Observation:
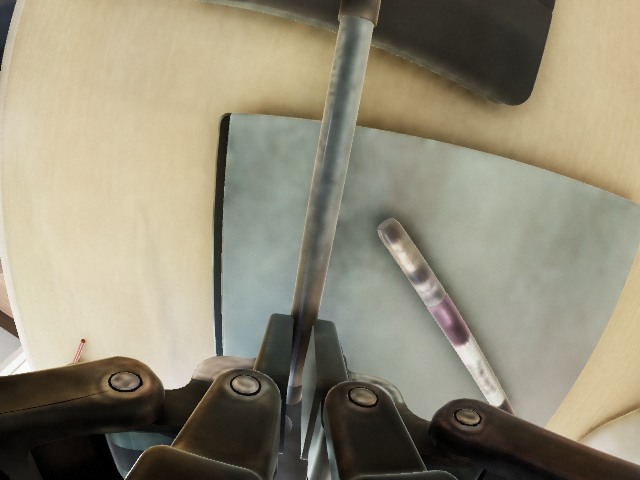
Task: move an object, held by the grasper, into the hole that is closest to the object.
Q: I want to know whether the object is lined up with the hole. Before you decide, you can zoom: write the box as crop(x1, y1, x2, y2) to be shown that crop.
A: crop(230, 330, 370, 470)
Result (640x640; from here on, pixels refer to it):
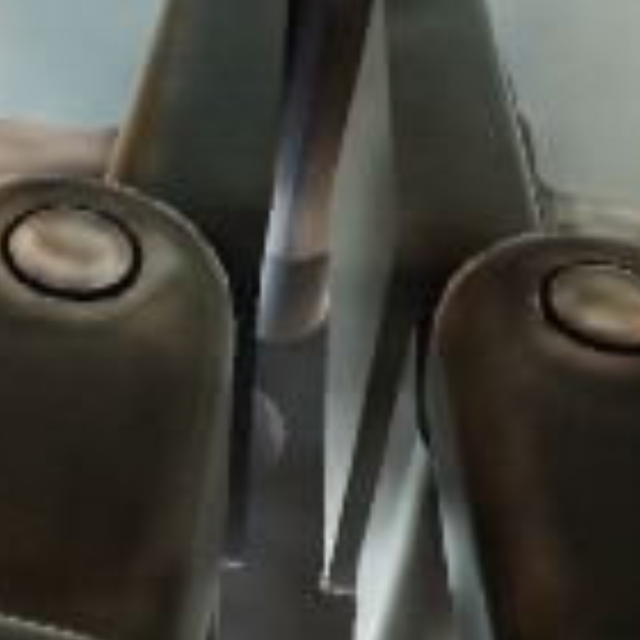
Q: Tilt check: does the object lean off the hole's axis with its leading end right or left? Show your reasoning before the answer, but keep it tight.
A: Leading end at [272, 310]
20 mm back along its center line: [305, 124]
If it were straight, that would be at [258, 178]
The difference has a component of 56.7 px right
At about 15.02 px/mm, that's 56.7 / 15.02 = 3.8 mm
Its back end leans asin(3.8 / 20) = 11° that way, so its leading end points left
Final answer: left
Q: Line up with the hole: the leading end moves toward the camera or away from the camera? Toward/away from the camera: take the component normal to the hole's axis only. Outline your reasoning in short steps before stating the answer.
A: Leading end at [272, 310], hole at [221, 433]
Gap along the axis ≈ 18.7 mm
Pushed straight in, it lands at [283, 402]
Its miss has a component of 23.3 px away from the camera
Scale that way ≈ 10.33 px/mm
Offset = 23.3 / 10.33 = 2.3 mm
Final answer: toward
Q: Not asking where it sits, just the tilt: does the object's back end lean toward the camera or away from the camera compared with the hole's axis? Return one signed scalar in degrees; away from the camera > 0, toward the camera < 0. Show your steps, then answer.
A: Leading end at [272, 310]
20 mm back along its center line: [305, 124]
If it were straight, that would be at [258, 178]
The difference has a component of 54.3 px away from the camera
At about 12.47 px/mm, that's 54.3 / 12.47 = 4.4 mm
Its back end leans asin(4.4 / 20) = 13° that way, so its leading end points toward the camera
Final answer: 13
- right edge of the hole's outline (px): [283, 425]
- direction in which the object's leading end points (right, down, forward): [-0.17, 0.92, 0.35]
